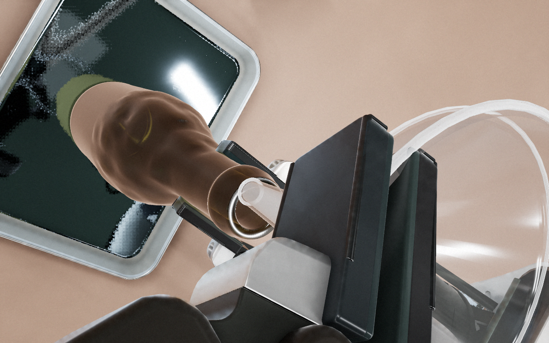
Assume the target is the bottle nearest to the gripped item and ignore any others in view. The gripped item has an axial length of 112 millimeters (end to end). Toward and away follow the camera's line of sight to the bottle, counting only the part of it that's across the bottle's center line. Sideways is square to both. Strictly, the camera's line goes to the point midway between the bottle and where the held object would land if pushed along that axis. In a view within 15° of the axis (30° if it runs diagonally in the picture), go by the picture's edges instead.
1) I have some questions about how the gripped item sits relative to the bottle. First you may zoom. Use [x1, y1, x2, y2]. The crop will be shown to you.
[140, 100, 290, 250]
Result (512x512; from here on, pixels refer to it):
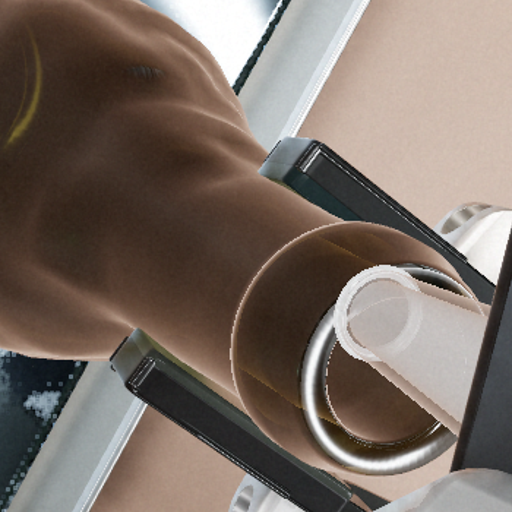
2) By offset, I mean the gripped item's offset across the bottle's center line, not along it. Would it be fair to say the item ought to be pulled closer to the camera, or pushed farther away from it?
pushed
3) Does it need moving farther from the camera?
Yes.
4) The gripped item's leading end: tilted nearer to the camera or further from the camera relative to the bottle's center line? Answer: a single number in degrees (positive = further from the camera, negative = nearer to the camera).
-1
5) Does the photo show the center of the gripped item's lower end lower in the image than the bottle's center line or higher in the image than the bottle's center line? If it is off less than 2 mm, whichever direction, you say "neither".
Higher
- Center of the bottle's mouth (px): [399, 372]
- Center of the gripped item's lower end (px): [376, 312]
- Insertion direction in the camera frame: [-0.49, -0.22, 0.84]
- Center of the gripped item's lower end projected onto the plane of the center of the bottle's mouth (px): [368, 307]
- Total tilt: 1°
